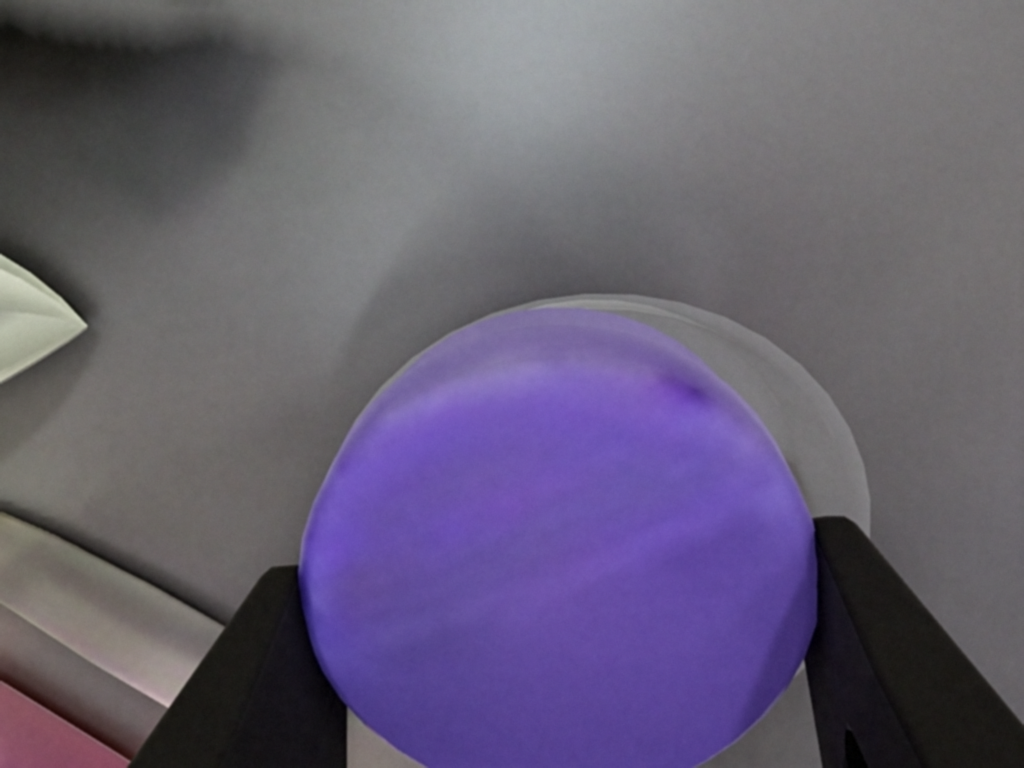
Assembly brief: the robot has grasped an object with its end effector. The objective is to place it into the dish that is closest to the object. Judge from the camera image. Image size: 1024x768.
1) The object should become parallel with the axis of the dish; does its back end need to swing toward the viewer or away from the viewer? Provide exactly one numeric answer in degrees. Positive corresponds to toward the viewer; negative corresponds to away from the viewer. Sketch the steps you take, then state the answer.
Leading end at (557, 495)
10 mm back along its center line: (556, 550)
If it were straight, that would be at (560, 557)
The difference has a component of 7.3 px toward the viewer
At about 9.82 px/mm, that's 7.3 / 9.82 = 0.7 mm
Its back end leans asin(0.7 / 10) = 4° that way, so its leading end points away from the viewer
Final answer: -4
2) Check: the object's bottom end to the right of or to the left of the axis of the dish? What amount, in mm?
3.3 mm left
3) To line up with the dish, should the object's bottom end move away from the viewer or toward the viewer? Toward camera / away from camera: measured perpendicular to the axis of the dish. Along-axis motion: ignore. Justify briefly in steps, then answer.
Leading end at (557, 495), dish at (594, 549)
Gap along the axis ≈ 11.3 mm
Pushed straight in, it lands at (553, 439)
Its miss has a component of 113.1 px toward the viewer
Scale that way ≈ 7.96 px/mm
Offset = 113.1 / 7.96 = 14.2 mm
Final answer: Away
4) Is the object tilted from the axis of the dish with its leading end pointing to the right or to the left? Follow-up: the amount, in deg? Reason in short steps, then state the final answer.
Leading end at (557, 495)
10 mm back along its center line: (556, 550)
If it were straight, that would be at (560, 557)
The difference has a component of 3.6 px to the left
At about 11.78 px/mm, that's 3.6 / 11.78 = 0.3 mm
Its back end leans asin(0.3 / 10) = 2° that way, so its leading end points to the right
Final answer: 2 degrees right
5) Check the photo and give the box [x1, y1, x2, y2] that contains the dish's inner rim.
[339, 309, 851, 740]
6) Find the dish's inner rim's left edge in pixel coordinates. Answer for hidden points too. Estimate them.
(341, 569)
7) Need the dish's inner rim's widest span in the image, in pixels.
514
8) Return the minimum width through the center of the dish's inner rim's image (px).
427
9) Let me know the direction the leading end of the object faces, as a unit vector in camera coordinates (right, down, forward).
[0.05, -0.36, 0.93]
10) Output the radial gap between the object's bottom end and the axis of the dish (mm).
14.6
